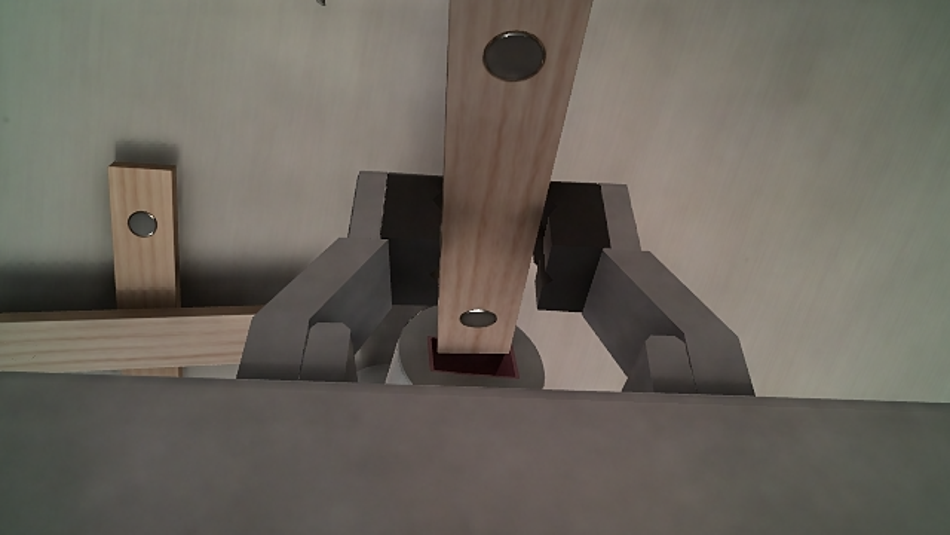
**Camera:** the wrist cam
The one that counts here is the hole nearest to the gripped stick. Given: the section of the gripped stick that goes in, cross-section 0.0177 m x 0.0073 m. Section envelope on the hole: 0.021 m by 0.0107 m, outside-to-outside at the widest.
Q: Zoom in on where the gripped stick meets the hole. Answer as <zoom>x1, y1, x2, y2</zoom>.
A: <zoom>380, 150, 670, 440</zoom>
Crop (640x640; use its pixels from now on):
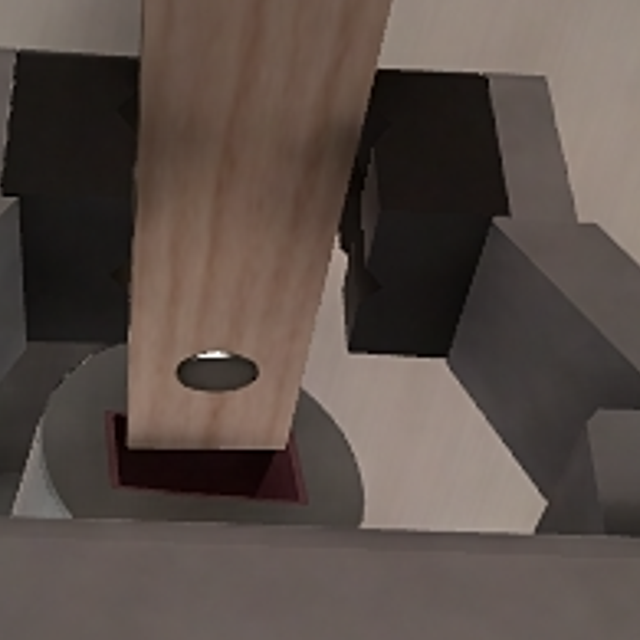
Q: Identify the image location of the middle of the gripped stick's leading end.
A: (205, 420)
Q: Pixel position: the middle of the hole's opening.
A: (205, 458)
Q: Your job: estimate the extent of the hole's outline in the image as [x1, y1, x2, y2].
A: [112, 414, 300, 502]
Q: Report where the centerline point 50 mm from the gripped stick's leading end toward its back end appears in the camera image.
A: (239, 144)
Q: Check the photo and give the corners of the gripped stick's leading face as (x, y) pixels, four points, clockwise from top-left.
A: (127, 390), (282, 393), (285, 450), (126, 449)
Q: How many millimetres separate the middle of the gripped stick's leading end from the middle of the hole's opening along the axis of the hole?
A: 5.9 mm
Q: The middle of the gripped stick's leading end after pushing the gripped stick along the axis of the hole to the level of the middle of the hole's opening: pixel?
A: (191, 454)
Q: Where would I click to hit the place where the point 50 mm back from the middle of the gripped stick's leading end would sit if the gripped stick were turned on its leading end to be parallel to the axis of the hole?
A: (355, 51)
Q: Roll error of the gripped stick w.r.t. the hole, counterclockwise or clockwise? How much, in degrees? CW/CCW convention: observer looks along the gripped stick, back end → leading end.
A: Clockwise, 3°
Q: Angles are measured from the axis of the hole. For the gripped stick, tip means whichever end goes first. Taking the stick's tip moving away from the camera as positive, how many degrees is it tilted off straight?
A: 19°
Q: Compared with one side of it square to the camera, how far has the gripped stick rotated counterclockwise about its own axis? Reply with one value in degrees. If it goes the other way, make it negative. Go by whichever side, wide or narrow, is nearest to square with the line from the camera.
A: +7
